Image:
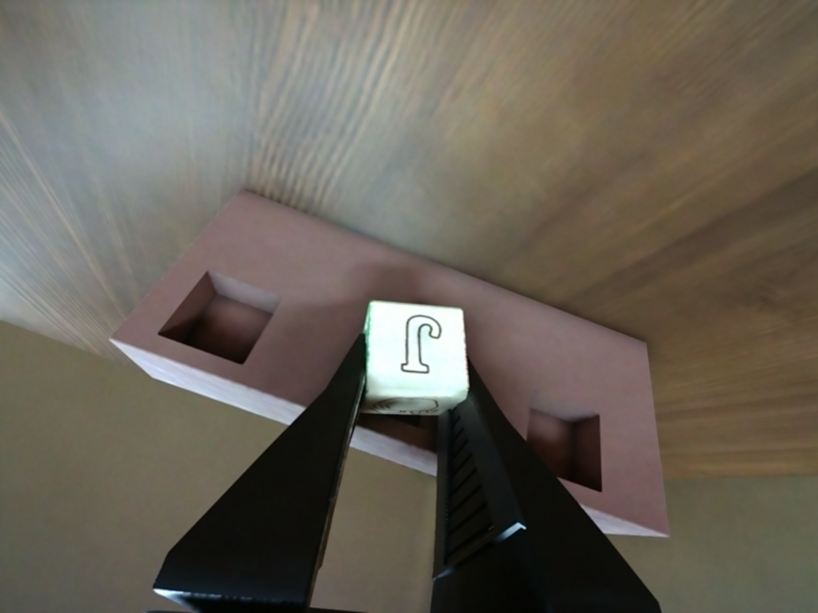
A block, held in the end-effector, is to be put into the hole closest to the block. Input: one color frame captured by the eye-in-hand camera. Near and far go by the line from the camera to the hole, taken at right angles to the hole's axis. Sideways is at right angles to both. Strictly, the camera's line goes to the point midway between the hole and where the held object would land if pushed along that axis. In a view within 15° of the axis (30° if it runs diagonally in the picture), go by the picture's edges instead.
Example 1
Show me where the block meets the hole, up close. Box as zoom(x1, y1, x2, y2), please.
zoom(280, 300, 460, 480)
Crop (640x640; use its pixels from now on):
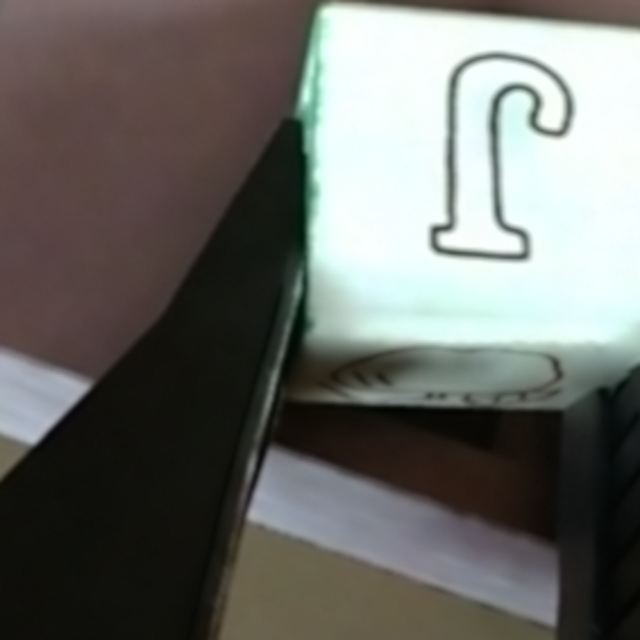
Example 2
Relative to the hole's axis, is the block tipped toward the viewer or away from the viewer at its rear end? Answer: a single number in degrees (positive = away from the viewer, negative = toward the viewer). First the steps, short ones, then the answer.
If it were straight, the block would be seen about 23° from end-on
It's seen about 19° from end-on
Its rear end leans 23 - 19 = 4° toward the viewer, so its leading end points away from the viewer
Answer: -4
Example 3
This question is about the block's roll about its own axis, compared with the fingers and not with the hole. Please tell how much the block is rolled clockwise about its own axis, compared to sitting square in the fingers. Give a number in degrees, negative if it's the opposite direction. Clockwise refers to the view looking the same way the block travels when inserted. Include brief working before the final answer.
Across its leading end, its midline runs from [285, 254] to [570, 269]
Square in the fingers, that would run from [287, 235] to [569, 287]
So it's rolled about 7° anticlockwise
Answer: -7
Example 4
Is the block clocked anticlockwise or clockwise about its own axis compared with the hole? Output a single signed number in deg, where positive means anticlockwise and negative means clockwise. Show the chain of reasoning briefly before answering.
Across its leading end, its midline runs from [285, 254] to [570, 269]
Matched to the hole, that would run from [293, 213] to [566, 310]
So it's rolled about 17° anticlockwise
Answer: +17
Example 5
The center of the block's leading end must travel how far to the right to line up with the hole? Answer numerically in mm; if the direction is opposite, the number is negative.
-0.1
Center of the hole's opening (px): [421, 275]
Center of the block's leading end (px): [430, 262]
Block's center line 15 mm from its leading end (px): [458, 217]
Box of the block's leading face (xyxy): [275, 120, 576, 412]
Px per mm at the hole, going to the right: 9.4
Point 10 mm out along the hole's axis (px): [441, 242]
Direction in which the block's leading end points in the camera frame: [-0.20, 0.45, 0.87]
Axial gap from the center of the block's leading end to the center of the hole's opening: 4.0 mm
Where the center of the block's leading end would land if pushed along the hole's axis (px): [422, 274]
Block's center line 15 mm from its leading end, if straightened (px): [463, 208]
